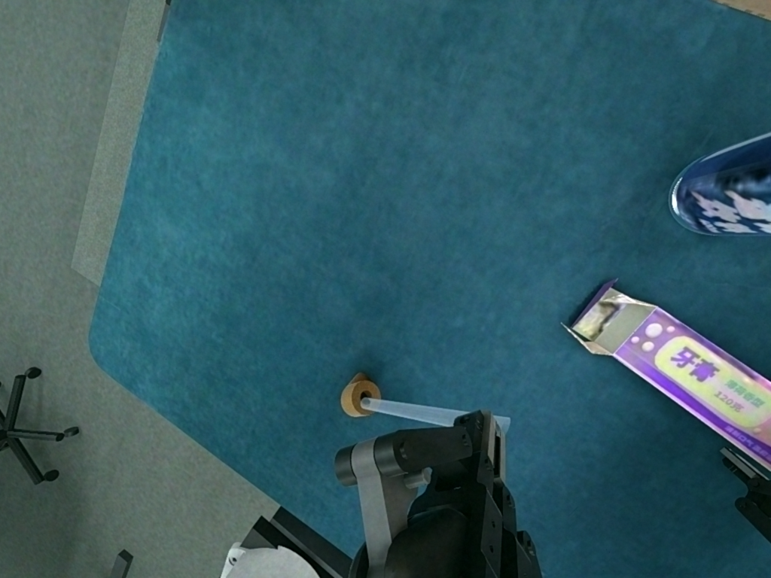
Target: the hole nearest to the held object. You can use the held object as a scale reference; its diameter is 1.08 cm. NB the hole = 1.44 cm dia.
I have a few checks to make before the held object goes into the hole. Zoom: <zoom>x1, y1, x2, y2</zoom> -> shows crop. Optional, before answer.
<zoom>320, 360, 420, 460</zoom>
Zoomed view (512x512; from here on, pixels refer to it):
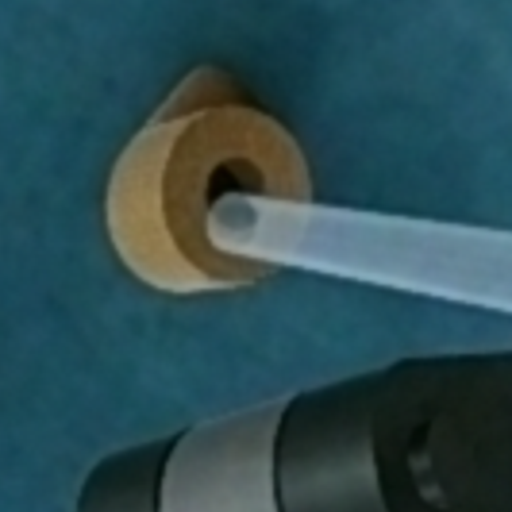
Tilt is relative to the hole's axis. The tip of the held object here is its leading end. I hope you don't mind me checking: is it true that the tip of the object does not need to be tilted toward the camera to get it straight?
No
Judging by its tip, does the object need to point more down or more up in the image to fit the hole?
down
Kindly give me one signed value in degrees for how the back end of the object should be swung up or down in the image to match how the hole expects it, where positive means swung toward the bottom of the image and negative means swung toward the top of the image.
-7.9°
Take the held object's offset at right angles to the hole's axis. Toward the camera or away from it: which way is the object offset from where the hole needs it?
Toward
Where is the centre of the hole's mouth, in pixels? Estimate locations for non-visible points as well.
(237, 192)
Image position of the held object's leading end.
(232, 222)
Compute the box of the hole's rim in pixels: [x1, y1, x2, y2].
[205, 156, 268, 229]
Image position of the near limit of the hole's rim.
(206, 198)
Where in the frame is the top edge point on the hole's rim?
(231, 156)
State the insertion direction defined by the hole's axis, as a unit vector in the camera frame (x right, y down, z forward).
[-0.50, 0.36, 0.79]
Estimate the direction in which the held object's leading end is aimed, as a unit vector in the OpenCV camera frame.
[-0.47, 0.23, 0.85]
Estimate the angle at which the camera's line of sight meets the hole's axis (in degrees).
27.2°
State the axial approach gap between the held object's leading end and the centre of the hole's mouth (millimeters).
10.1 mm
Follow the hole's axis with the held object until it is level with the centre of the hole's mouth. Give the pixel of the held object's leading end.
(209, 226)
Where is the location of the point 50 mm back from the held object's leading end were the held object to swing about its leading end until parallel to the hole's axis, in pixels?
(360, 199)
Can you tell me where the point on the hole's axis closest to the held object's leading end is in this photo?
(259, 188)
